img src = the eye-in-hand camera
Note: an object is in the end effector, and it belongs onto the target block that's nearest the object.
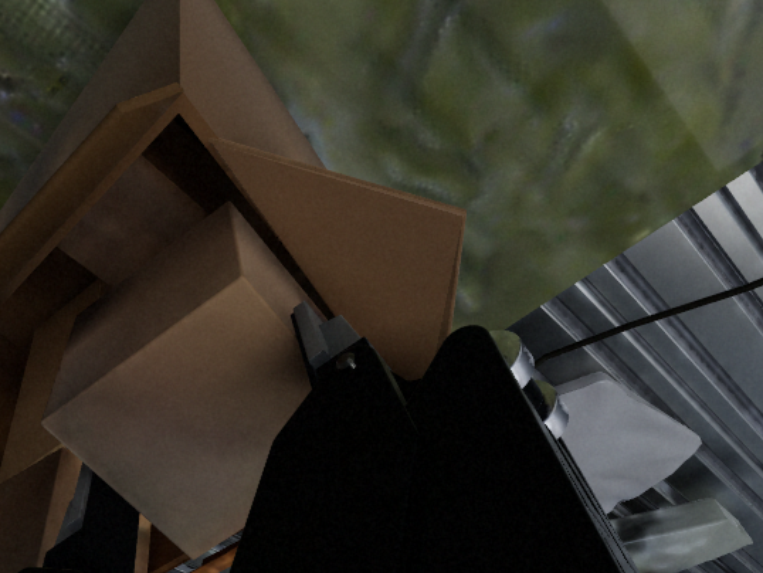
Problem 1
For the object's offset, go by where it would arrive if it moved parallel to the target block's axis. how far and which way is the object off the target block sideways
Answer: 27 mm right
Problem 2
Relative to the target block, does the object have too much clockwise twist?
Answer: Yes.
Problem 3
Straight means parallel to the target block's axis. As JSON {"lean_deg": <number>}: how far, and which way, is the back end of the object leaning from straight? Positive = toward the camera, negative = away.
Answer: {"lean_deg": 14}
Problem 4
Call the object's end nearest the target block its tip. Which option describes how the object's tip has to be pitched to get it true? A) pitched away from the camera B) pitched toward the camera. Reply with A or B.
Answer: B
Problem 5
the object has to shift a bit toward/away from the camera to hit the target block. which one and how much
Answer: away, 18 mm
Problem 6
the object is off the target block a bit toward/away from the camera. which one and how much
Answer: toward, 18 mm
